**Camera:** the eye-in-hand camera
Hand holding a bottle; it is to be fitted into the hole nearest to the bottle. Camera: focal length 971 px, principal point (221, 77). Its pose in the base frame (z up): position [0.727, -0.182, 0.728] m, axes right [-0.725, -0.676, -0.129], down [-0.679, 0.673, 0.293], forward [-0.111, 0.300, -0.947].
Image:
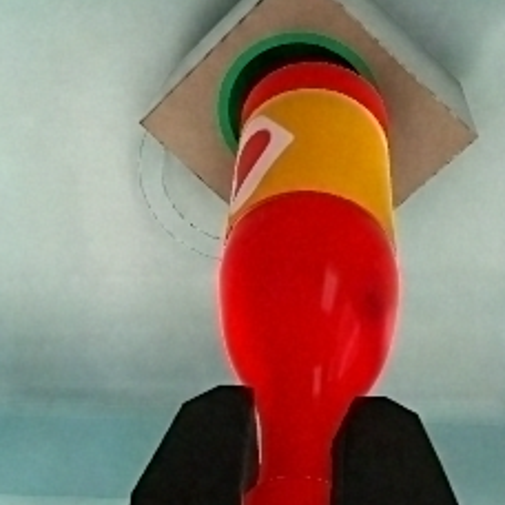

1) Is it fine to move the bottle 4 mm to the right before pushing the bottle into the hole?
No. That move goes the wrong way. Tilt the bottle's back end 3 degrees to the left and 14 degrees nearer to the camera, pivoting on its leading end. Shift the bottle 4 mm to the left. Then push it straight in.

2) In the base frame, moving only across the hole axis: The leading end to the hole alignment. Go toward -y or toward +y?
+y

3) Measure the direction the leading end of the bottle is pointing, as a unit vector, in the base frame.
[0.19, -0.16, -0.97]

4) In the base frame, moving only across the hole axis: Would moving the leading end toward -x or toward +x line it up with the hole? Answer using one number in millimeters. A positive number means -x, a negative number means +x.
-3

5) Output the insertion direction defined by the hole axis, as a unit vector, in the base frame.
[0.00, 0.00, -1.00]
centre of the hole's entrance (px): (299, 112)
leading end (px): (313, 120)
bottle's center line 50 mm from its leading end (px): (308, 268)
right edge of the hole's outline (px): (371, 122)
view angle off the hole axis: 19 degrees
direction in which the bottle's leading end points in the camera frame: [0.10, -0.52, 0.85]
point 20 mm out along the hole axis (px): (294, 142)
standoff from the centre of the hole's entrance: 5 mm
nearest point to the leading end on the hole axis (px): (298, 118)
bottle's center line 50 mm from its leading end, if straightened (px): (303, 211)
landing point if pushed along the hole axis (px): (314, 113)
